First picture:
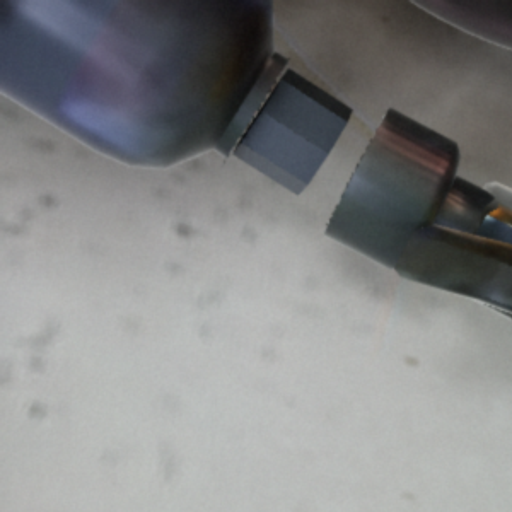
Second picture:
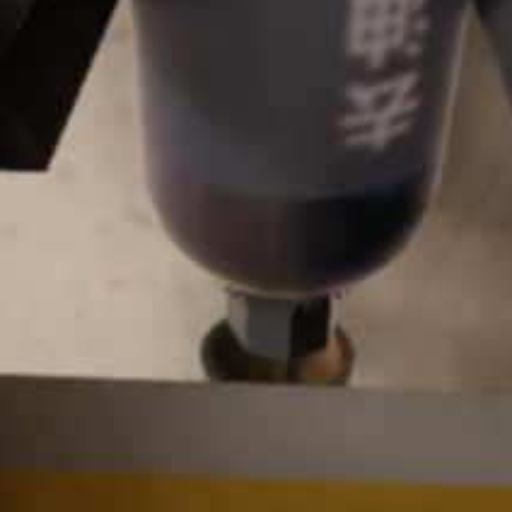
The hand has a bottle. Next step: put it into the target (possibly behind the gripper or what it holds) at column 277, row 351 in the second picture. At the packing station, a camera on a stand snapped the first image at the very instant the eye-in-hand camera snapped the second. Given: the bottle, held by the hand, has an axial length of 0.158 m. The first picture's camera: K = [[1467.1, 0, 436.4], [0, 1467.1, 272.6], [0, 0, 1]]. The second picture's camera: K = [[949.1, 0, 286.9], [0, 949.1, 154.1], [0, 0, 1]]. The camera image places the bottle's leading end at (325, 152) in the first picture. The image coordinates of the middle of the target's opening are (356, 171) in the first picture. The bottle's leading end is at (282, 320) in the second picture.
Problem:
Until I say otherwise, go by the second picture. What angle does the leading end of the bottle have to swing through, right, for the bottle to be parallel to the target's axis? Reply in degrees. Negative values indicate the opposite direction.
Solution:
0

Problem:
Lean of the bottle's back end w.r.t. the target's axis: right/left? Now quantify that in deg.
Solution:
0°

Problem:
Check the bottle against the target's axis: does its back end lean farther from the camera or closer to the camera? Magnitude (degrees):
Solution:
Closer, 8°

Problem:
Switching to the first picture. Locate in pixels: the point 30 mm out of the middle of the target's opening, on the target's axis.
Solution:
(225, 102)

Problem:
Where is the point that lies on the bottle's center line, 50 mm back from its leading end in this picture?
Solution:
(113, 17)

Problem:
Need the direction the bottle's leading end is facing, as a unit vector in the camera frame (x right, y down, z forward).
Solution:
[0.83, 0.53, 0.17]

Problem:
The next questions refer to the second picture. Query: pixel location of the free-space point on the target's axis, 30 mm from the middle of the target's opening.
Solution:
(283, 217)

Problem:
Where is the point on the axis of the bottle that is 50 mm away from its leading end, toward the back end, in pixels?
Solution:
(293, 94)

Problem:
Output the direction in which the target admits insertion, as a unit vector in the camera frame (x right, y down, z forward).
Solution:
[-0.04, 0.89, 0.46]

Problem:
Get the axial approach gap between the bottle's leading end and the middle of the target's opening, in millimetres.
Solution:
7.3 mm

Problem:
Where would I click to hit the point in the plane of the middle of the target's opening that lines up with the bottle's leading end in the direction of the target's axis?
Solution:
(281, 350)

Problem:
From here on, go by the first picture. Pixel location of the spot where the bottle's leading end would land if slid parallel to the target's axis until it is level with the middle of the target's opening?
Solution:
(357, 169)

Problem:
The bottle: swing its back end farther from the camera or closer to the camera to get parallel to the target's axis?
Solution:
Farther

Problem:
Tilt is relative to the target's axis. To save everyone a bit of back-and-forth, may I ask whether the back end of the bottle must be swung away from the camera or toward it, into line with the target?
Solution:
Away
